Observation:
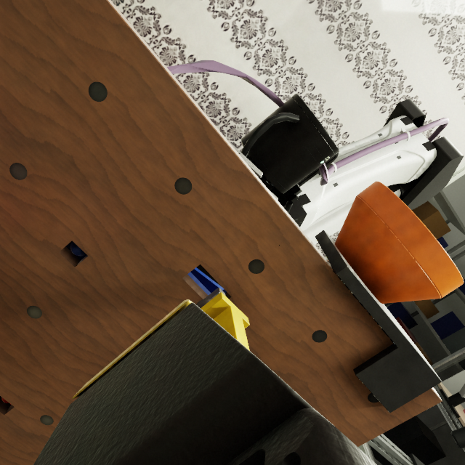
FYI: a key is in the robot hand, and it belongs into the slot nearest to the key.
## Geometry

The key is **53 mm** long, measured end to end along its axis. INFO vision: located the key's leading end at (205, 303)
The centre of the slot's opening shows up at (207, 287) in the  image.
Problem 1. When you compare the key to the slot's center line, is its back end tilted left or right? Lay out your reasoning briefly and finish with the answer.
Leading end at (205, 303)
10 mm back along its center line: (206, 318)
If it were straight, that would be at (203, 319)
The difference has a component of 3.6 px right
At about 2.92 px/mm, that's 3.6 / 2.92 = 1.2 mm
Its back end leans asin(1.2 / 10) = 7° that way, so its leading end points left
Answer: Right
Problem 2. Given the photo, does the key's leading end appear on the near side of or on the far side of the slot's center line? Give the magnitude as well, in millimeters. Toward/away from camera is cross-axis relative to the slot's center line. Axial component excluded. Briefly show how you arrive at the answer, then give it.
Leading end at (205, 303), slot at (207, 287)
Gap along the axis ≈ 7.1 mm
Pushed straight in, it lands at (207, 293)
Its miss has a component of 6.0 px to the far side
Scale that way ≈ 2.29 px/mm
Offset = 6.0 / 2.29 = 2.6 mm
Answer: Far side, 2.6 mm
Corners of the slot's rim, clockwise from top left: (182, 277), (200, 264), (231, 296), (213, 309)
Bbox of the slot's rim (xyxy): [182, 264, 231, 309]
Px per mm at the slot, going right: 2.6
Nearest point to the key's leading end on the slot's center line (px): (205, 297)
